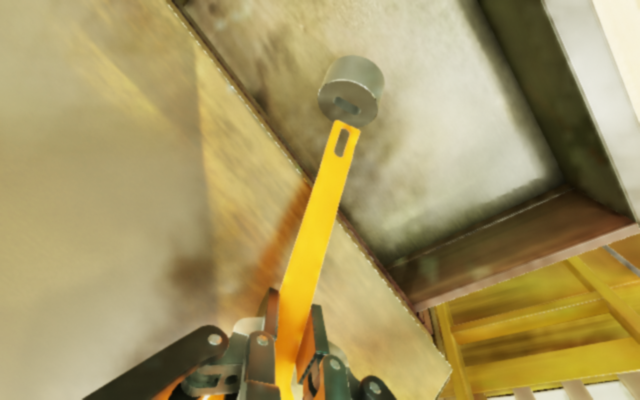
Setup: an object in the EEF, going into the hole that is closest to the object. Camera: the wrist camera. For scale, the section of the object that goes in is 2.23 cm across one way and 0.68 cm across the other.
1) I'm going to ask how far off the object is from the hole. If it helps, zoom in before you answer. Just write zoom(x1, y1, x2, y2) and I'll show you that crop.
zoom(260, 40, 440, 220)
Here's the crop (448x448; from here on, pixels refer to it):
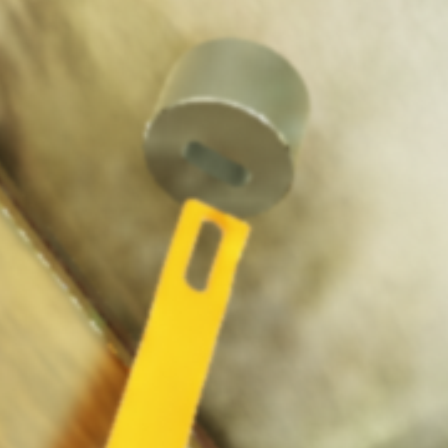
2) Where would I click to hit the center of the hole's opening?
[216, 165]
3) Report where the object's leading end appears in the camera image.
[217, 213]
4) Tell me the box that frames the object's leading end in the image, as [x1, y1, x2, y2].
[186, 196, 249, 229]
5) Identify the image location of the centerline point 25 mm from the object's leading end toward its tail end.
[198, 276]
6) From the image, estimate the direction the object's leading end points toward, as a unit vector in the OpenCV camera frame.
[0.28, -0.87, 0.41]
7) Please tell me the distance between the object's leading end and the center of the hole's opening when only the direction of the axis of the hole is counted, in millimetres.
34.5
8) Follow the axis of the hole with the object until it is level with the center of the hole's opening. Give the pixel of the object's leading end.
[243, 136]
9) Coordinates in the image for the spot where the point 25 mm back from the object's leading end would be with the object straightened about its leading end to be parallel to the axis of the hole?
[197, 276]
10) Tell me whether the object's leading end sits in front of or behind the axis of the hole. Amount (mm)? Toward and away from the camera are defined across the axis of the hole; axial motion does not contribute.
16.6 mm in front
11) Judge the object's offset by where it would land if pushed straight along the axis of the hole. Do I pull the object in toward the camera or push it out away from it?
Push it out away from the camera, 16.6 mm.
